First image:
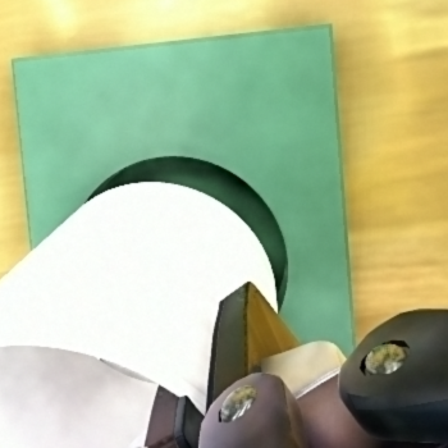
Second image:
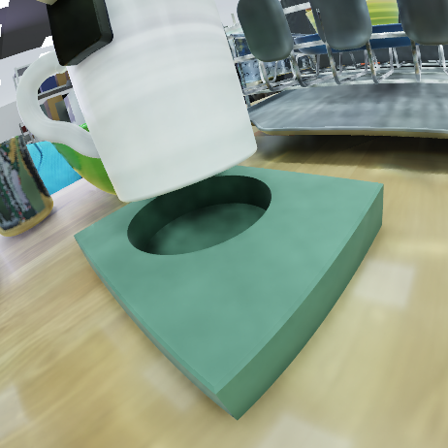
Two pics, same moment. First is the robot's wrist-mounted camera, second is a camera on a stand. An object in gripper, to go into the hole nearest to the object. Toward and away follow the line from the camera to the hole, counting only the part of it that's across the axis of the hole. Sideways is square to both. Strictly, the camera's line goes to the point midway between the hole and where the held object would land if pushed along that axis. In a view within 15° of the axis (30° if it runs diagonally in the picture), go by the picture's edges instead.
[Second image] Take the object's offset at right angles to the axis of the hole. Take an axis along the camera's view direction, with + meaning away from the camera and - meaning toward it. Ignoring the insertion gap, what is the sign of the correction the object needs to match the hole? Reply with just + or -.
-

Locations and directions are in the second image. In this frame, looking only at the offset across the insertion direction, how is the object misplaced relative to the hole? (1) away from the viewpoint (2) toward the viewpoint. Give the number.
1

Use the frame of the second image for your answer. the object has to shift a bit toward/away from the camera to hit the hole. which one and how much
toward, 3 mm

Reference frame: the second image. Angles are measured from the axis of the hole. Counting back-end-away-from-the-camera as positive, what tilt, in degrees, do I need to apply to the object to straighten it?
-11 degrees

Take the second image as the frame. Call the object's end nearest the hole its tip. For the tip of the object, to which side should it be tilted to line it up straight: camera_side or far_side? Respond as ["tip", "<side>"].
["tip", "far_side"]

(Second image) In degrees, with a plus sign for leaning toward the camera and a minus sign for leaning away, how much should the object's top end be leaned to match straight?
+11°

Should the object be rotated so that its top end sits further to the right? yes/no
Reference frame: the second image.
yes

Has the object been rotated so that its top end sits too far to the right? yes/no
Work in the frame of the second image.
no

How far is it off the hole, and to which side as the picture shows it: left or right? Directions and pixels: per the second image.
1 mm to the right

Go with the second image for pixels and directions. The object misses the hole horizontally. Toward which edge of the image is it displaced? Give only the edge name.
right
